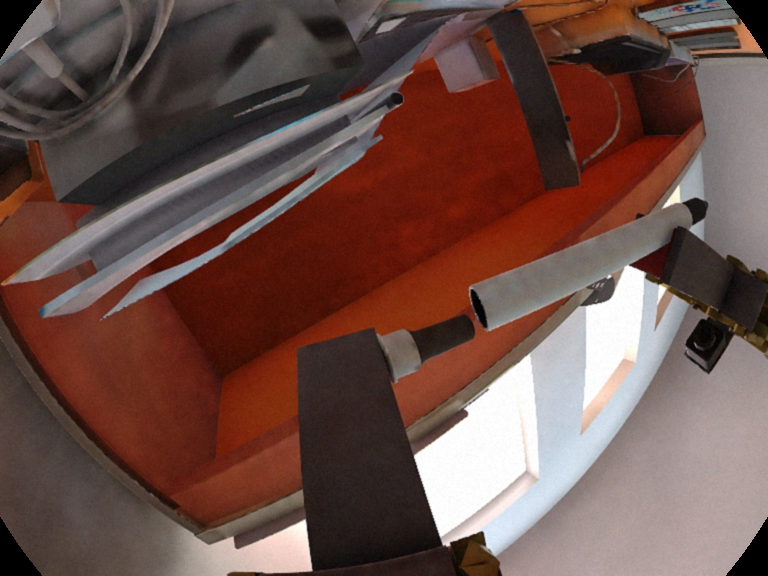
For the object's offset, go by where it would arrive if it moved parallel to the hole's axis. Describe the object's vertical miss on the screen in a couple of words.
Too far down
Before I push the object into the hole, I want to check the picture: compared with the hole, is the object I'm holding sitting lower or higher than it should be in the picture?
lower
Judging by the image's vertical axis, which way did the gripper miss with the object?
Down
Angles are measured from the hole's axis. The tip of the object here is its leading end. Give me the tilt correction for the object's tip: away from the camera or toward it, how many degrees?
Toward the camera, 14°
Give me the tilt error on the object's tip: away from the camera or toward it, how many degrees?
Away from the camera, 14°
